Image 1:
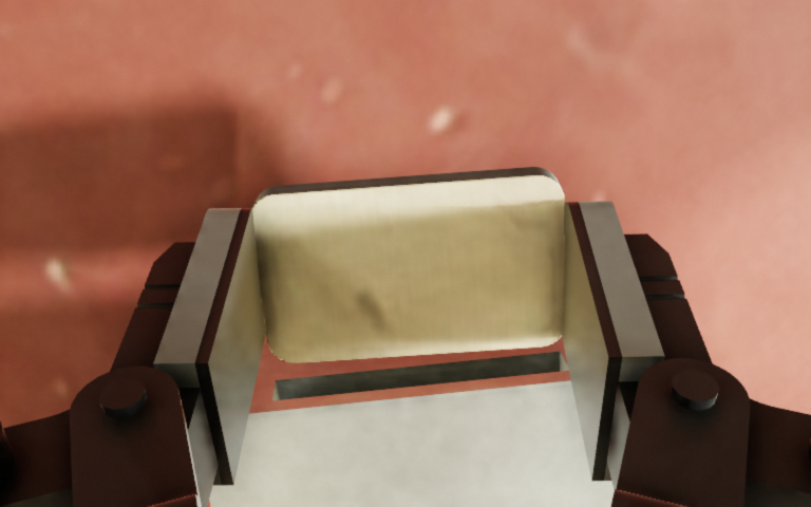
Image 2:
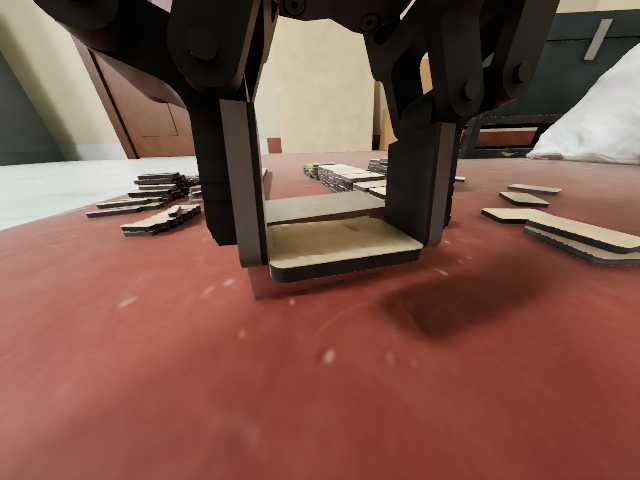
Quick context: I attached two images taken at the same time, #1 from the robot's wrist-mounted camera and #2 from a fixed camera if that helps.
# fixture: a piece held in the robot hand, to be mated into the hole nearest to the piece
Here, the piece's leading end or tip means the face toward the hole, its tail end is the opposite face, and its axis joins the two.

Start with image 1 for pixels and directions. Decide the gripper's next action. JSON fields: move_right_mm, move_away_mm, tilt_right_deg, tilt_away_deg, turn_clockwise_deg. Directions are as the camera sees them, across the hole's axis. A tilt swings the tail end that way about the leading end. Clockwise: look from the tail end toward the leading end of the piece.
{"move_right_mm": -0.1, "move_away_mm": 4.7, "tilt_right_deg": 0, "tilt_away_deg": 0, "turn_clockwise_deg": -4}

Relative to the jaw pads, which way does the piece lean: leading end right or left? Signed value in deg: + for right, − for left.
+3.1

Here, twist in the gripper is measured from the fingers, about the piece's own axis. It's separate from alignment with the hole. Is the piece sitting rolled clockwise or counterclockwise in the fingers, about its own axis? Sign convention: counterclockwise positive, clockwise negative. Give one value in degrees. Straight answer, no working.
+0.3
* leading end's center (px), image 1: [417, 348]
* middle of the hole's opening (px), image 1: [419, 375]
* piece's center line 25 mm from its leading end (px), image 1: [405, 203]
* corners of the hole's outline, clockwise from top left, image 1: [275, 380], [560, 351], [569, 370], [272, 400]
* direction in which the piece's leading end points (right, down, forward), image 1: [0.08, 0.93, 0.37]
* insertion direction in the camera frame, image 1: [0.08, 0.93, 0.36]
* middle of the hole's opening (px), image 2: [320, 230]
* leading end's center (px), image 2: [325, 226]
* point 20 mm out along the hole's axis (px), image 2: [337, 251]
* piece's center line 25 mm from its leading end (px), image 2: [354, 257]
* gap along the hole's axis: 7.5 mm
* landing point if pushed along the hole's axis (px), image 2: [319, 220]
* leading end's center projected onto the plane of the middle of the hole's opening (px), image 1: [421, 389]
